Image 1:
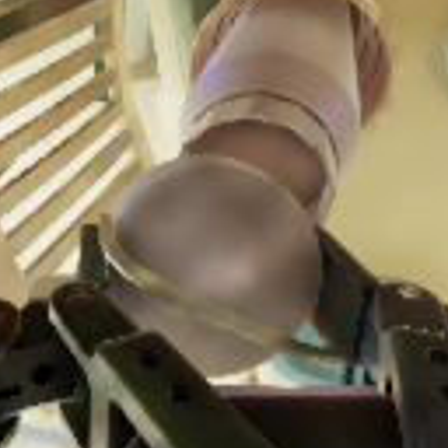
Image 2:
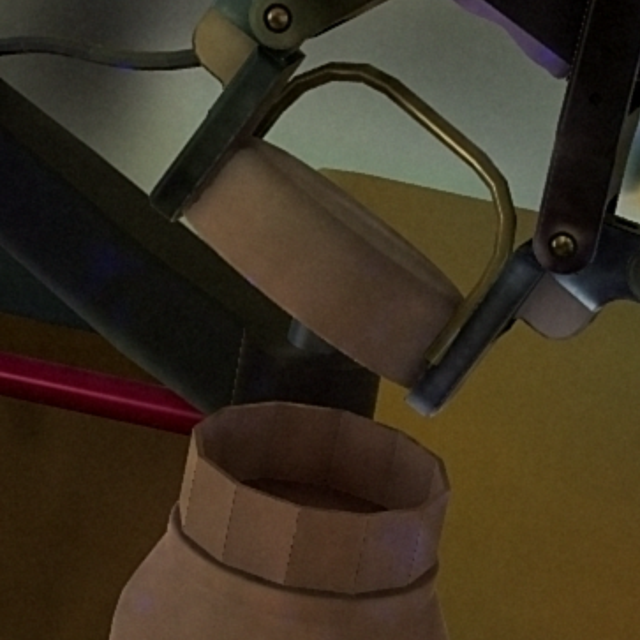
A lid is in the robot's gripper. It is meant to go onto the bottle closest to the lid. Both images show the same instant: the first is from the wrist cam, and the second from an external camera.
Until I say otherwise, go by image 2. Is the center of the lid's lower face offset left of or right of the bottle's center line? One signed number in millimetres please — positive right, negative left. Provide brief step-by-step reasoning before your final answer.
Leading end at (299,298), bottle at (321,457)
Gap along the axis ≈ 34.2 mm
Pushed straight on, it lands at (268,453)
Its miss has a component of 53.3 px left
Scale that way ≈ 4.98 px/mm
Offset = 53.3 / 4.98 = 10.7 mm
Answer: -10.7
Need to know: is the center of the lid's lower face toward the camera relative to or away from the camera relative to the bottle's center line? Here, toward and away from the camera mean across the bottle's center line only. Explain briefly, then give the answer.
Image 2: leading end at (299,298), bottle at (321,457)
Image 1: leading end at (198,252), bottle at (250,186)
Let g be the gap along the axis, d the offset away from image 2's camera, and s the offset to the right in image 2
s ≈ -10.7 mm
In image 2 it looks 30.1 mm out along the axis: 0.92 g + 0.4 d = 30.1
In image 1 it looks 23.1 mm out along the axis: 0.51 g - 0.81 d - 0.28 s = 23.1
Solving: g = 34.2 mm, d = -3.3 mm
Answer: toward
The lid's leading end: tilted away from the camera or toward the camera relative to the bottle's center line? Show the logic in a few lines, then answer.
If it were straight, the lid would be seen about 69° from end-on
It's seen about 83° from end-on
Its tail end leans 83 - 69 = 14° away from the camera, so its leading end points toward the camera
Answer: toward
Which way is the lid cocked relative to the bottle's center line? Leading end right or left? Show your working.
Leading end at (299,298)
30 mm back along its center line: (392,179)
If it were straight, that would be at (327,158)
The difference has a component of 67.5 px right
At about 5.11 px/mm, that's 67.5 / 5.11 = 13.2 mm
Its tail end leans asin(13.2 / 30) = 26° that way, so its leading end points left
Answer: left
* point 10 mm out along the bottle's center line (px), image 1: (246,201)
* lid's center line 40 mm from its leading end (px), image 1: (237,318)
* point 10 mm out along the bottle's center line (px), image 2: (331,412)
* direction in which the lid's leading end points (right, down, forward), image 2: [-0.62, 0.78, 0.09]
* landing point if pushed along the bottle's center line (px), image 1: (219,194)
